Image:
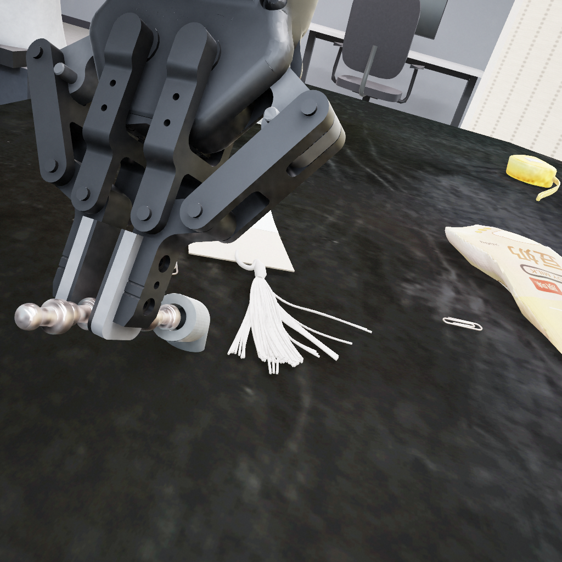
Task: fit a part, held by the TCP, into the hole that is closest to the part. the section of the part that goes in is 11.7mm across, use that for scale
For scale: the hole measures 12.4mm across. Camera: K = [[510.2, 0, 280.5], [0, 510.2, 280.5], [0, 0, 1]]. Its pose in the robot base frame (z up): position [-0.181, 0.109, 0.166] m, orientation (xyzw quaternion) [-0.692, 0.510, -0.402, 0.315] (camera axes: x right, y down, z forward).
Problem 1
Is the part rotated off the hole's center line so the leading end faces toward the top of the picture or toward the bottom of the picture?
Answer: Up

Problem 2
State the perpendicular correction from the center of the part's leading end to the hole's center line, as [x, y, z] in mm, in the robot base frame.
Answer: [0.1, -0.2, 0.2]

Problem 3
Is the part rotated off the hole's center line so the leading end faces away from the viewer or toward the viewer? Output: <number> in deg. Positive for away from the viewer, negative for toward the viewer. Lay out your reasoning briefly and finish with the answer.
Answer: Leading end at (170, 317)
50 mm back along its center line: (94, 318)
If it were straight, that would be at (129, 309)
The difference has a component of 34.6 px away from the viewer
At about 2.71 px/mm, that's 34.6 / 2.71 = 12.8 mm
Its back end leans asin(12.8 / 50) = 15° that way, so its leading end points toward the viewer
Answer: -15

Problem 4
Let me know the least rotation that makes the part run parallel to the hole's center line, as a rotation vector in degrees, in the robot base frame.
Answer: [9, 8, 11]

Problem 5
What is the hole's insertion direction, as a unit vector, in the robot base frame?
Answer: [0.82, -0.09, -0.56]

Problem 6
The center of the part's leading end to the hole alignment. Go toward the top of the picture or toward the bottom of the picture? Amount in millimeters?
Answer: 0.2 mm up

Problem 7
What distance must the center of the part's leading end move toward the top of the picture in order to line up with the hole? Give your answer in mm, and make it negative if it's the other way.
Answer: +0.2
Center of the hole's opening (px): (173, 317)
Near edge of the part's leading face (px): (181, 319)
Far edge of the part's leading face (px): (160, 314)
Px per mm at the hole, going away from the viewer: 2.1
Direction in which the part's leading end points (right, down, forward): [0.35, 0.06, 0.94]
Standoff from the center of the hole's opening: 2.4 mm
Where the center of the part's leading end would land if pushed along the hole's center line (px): (172, 317)
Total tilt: 16°
